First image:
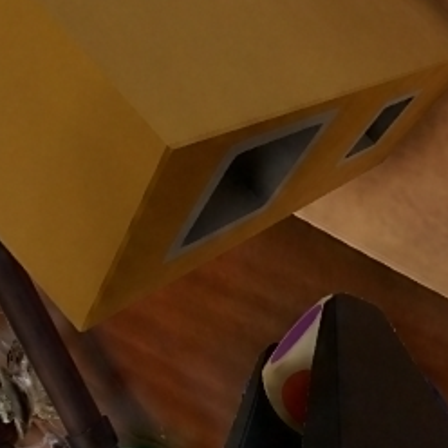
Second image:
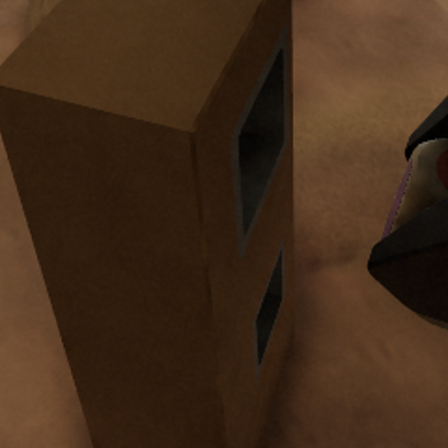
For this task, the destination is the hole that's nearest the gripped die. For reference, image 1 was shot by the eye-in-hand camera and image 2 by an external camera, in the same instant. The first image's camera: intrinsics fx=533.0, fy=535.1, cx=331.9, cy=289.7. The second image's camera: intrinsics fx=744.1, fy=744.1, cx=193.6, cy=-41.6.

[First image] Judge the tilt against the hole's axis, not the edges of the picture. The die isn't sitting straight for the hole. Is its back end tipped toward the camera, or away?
Away
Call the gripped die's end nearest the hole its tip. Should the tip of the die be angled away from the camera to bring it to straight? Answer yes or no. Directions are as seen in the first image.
yes
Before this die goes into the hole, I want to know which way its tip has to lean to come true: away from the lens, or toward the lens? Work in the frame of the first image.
Away from the lens
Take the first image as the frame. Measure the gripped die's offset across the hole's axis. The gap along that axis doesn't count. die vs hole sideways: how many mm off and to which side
12.8 mm, left
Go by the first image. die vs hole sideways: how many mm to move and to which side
12.8 mm, right
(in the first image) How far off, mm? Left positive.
12.8 mm
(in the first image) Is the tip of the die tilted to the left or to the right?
The tip is tilted to the left.
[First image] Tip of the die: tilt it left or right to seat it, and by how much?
Right by 7°
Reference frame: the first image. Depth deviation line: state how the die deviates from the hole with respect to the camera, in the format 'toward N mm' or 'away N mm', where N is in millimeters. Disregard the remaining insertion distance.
away 4.3 mm
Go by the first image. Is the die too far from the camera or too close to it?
Too far from the camera, by 4.3 mm.
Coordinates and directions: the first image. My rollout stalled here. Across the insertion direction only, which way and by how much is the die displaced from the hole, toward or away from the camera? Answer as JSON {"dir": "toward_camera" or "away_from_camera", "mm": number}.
{"dir": "away_from_camera", "mm": 4.3}
